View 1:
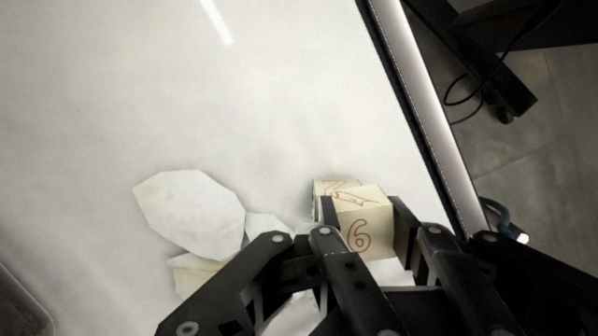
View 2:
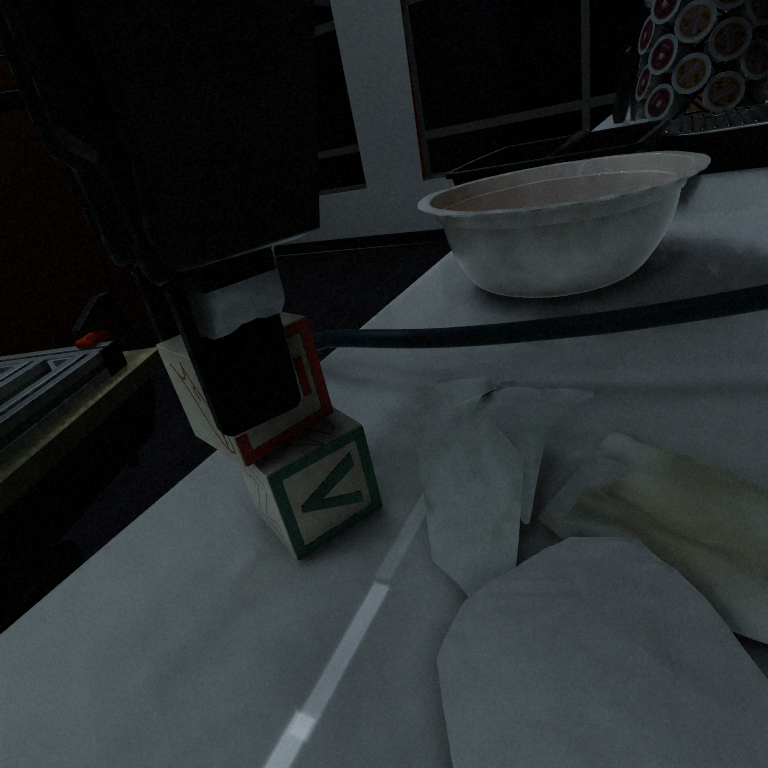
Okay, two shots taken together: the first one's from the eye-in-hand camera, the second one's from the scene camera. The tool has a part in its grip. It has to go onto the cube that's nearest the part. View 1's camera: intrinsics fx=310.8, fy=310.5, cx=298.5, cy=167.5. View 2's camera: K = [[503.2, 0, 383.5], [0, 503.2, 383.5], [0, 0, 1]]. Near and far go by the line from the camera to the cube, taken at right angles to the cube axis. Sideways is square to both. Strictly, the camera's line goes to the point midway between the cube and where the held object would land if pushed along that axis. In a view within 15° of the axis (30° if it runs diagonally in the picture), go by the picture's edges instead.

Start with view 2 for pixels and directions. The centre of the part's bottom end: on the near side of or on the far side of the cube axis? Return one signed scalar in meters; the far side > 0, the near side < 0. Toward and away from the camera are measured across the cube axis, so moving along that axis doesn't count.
0.0055
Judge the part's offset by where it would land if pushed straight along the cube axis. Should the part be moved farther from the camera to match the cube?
No
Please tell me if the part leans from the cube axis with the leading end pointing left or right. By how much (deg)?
0 degrees
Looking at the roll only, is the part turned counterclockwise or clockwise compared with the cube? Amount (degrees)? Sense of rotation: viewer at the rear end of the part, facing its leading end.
Counterclockwise, 9 degrees
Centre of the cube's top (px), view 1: [340, 217]
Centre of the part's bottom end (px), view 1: [353, 211]
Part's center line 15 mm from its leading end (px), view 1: [358, 222]
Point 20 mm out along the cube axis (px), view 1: [345, 234]
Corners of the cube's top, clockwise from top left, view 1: [314, 194], [367, 194], [364, 240], [313, 240]
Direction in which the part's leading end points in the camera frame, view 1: [-0.01, -0.28, 0.96]
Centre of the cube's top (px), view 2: [291, 429]
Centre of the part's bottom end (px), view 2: [263, 424]
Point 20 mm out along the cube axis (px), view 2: [271, 367]
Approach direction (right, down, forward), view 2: [0.19, 0.87, 0.45]
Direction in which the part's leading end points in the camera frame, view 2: [0.20, 0.87, 0.44]
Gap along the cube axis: 0.0017 m
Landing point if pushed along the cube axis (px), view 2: [265, 429]
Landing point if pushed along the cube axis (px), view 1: [352, 209]
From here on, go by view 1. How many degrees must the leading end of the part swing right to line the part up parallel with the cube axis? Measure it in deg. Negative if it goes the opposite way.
0
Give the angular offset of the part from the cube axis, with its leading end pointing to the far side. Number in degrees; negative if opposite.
0
